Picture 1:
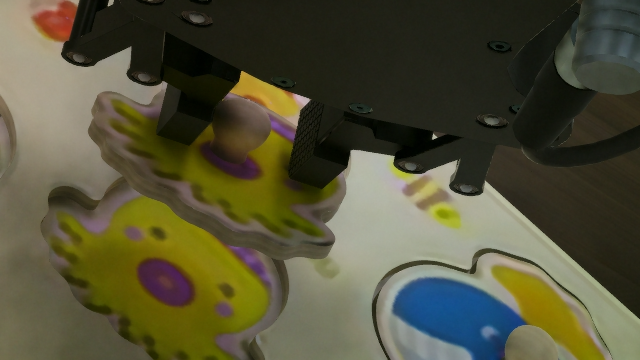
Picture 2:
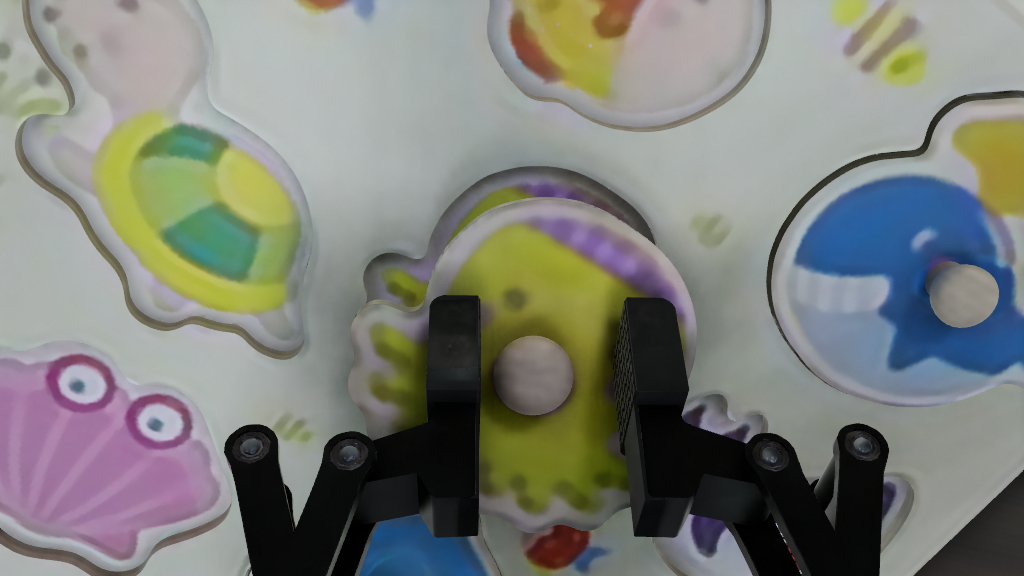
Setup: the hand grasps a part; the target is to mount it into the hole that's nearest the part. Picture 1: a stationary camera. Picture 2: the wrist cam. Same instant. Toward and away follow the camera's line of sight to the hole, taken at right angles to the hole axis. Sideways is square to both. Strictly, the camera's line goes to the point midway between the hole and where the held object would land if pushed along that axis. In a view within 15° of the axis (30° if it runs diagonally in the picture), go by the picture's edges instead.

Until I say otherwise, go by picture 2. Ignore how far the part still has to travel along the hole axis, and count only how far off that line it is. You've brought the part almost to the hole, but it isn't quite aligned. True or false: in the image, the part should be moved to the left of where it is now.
False
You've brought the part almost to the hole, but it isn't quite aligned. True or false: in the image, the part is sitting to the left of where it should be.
True
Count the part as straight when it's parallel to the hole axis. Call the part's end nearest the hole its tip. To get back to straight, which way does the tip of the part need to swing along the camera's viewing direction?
Toward the camera
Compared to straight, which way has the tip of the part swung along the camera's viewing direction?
Away from the camera
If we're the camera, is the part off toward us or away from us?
toward us
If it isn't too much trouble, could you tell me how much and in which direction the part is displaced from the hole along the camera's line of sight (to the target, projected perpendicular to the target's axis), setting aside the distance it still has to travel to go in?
3 mm toward the camera
